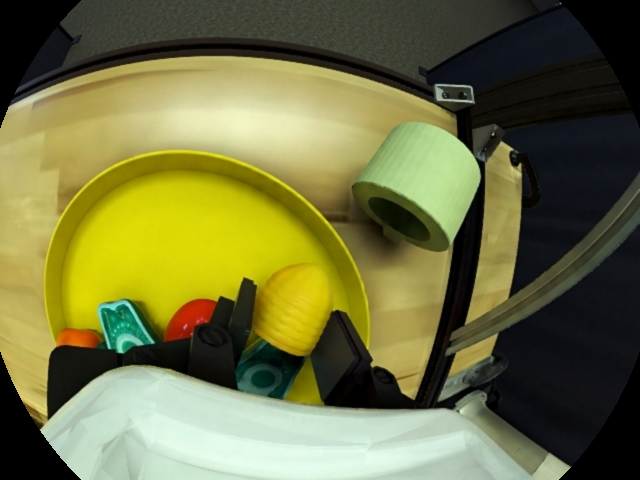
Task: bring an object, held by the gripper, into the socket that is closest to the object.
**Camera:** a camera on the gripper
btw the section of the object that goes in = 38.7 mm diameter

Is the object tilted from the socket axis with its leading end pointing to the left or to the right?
left
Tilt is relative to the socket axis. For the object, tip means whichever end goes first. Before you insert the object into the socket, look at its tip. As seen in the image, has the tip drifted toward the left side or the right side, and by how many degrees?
The left side, 3 degrees
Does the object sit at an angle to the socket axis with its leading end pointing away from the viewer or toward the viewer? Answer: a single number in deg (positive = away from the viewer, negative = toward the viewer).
3
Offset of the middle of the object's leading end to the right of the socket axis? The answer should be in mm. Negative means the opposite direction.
-21.3
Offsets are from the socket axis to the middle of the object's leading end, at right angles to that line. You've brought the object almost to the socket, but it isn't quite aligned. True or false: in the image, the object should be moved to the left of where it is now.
False
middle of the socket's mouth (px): (398, 220)
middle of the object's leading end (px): (319, 265)
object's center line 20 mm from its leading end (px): (298, 298)
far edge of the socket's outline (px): (391, 227)
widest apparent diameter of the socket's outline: 73 px
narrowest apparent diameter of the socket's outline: 23 px
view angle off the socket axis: 72°
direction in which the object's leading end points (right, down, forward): [0.53, -0.84, 0.12]
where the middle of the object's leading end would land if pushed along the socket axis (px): (366, 197)
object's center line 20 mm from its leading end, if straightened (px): (296, 297)
